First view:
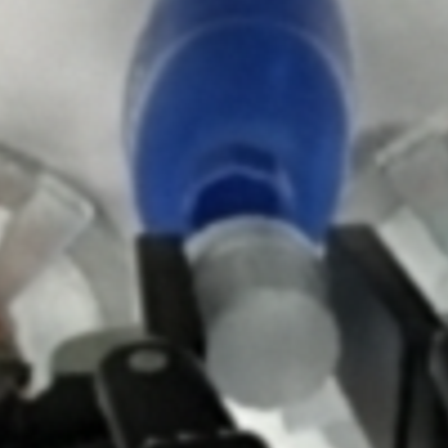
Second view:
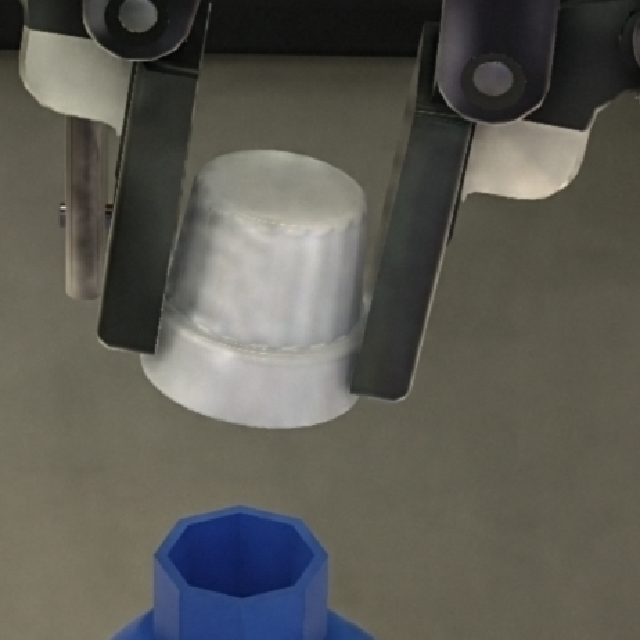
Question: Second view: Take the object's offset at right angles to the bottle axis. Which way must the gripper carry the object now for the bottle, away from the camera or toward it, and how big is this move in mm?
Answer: Away from the camera, 1.9 mm.
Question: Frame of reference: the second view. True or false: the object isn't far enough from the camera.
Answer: True
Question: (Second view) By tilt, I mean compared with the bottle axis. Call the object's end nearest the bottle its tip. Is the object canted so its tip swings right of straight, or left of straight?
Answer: Left
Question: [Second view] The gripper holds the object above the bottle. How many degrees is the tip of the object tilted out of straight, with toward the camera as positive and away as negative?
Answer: +4°
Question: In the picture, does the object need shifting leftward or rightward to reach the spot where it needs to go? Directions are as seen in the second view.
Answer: It needs shifting leftward.
